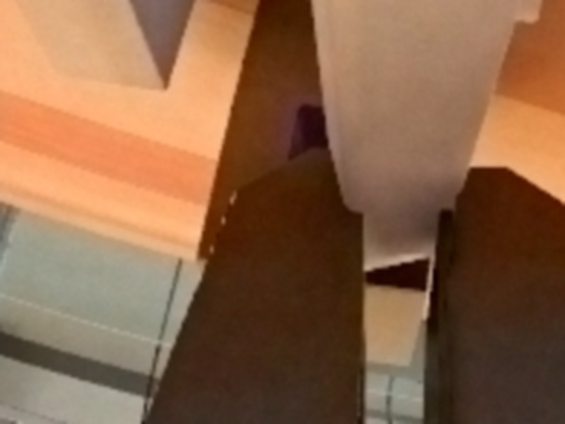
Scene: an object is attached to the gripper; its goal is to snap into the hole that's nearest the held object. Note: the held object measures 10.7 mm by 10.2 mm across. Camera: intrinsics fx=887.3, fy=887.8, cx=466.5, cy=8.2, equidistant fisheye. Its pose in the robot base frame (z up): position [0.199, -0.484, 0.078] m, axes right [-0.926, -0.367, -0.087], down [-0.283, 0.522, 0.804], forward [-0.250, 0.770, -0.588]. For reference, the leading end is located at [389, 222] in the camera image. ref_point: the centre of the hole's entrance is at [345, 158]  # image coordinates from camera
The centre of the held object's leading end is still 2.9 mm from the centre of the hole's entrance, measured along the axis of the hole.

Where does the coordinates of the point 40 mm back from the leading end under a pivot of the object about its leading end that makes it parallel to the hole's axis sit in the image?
[411, 23]
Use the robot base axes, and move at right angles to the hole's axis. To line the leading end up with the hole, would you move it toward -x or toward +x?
+x
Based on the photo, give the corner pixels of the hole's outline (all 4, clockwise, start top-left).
[298, 103], [408, 118], [396, 216], [279, 200]
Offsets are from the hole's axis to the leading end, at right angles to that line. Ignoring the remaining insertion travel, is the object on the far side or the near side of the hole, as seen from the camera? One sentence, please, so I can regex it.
It is on the near side.
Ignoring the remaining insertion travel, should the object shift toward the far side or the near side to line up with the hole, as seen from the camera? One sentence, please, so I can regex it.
It should shift toward the far side.
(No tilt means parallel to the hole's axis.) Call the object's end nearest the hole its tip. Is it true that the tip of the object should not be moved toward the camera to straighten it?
No
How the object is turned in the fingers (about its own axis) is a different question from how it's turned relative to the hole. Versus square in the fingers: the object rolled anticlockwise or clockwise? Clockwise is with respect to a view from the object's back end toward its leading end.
Anticlockwise
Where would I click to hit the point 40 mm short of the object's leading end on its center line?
[400, 77]
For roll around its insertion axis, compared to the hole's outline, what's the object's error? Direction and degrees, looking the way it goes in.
Counterclockwise 20°
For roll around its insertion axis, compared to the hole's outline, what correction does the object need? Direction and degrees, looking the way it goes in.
Clockwise 20°
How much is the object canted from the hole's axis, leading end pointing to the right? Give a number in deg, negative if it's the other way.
1
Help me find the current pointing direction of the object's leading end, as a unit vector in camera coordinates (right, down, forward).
[-0.10, 0.48, 0.87]
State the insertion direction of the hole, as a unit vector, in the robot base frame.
[-0.26, 0.97, 0.00]
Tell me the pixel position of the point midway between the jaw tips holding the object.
[398, 196]
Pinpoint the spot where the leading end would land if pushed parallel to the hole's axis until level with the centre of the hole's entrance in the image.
[388, 231]
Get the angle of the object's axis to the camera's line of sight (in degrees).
15 deg
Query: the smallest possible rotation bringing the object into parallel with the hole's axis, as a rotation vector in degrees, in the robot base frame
[6, 2, 0]
